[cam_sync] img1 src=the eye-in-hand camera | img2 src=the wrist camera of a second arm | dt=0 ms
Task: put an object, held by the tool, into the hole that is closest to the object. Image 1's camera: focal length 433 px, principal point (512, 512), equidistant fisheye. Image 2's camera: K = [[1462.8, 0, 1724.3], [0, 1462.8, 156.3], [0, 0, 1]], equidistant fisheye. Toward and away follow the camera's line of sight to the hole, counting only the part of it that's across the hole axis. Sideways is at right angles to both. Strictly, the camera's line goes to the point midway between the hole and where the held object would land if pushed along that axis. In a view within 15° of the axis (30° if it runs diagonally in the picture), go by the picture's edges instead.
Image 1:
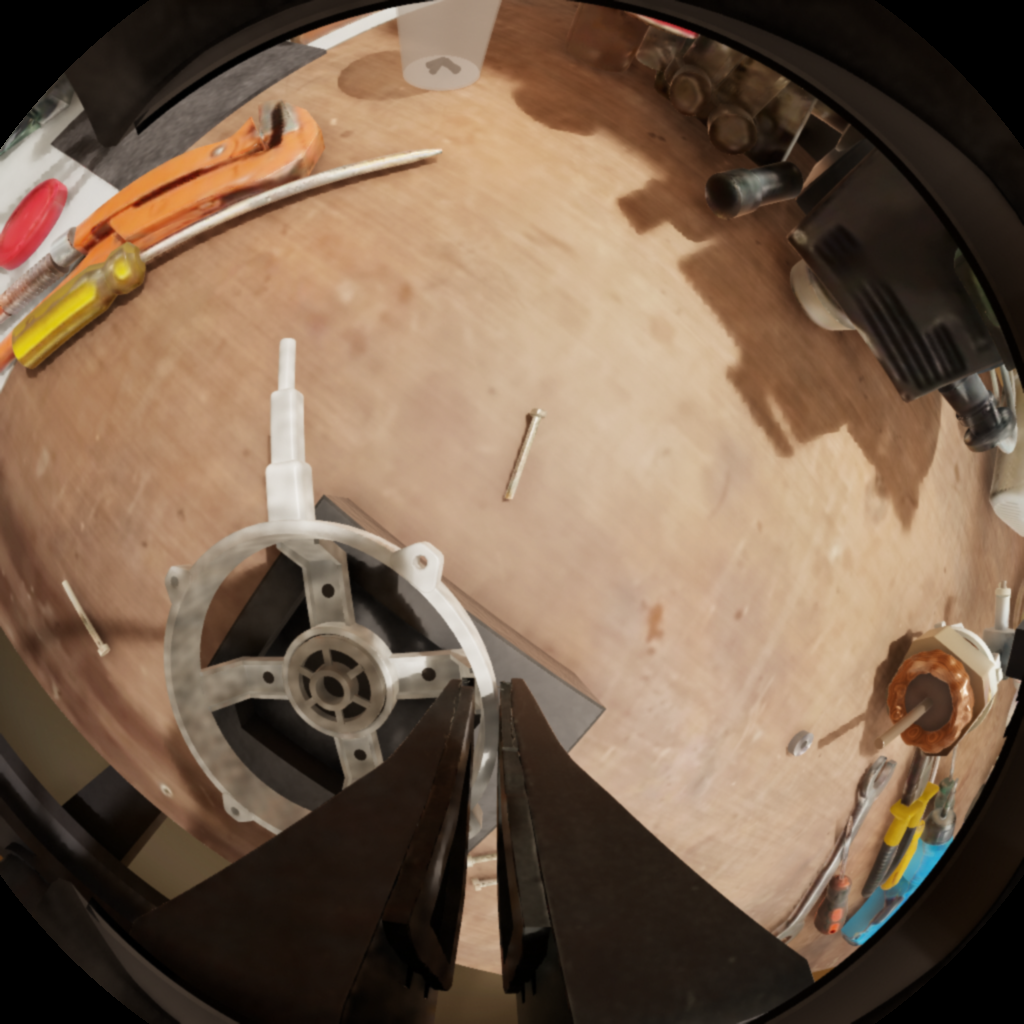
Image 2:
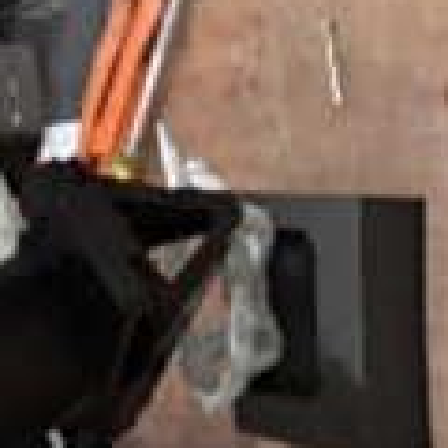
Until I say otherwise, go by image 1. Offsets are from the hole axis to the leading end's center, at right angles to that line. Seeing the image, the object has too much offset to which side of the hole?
The left
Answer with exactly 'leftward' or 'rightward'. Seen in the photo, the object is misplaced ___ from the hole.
leftward
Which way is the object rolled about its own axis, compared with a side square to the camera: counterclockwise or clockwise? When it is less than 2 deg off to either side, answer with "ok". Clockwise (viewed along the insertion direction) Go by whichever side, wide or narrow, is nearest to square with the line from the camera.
Counterclockwise
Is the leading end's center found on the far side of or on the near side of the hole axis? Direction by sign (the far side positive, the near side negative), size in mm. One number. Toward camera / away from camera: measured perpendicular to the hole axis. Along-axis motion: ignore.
-13.3
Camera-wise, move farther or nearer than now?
Farther
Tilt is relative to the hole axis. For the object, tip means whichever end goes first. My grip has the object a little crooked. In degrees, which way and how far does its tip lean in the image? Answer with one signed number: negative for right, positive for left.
-8°
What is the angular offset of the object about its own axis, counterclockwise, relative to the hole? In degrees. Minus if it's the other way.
0
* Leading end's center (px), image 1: (345, 675)
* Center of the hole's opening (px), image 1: (353, 709)
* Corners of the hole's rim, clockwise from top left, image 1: (326, 558), (505, 693), (385, 824), (222, 711)
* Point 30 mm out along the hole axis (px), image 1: (334, 758)
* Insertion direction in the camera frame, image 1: [-0.17, 0.00, 0.99]
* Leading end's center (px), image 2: (252, 283)
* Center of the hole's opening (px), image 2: (277, 313)
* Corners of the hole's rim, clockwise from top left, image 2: (239, 225), (316, 230), (321, 407), (243, 391)
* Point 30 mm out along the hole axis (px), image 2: (221, 316)
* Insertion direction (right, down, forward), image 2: [0.02, 0.04, 1.00]
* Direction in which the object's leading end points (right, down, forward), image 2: [0.15, -0.03, 0.99]
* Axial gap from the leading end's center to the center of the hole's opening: 7.6 mm
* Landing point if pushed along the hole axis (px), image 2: (266, 283)
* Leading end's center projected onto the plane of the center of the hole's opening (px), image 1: (350, 666)
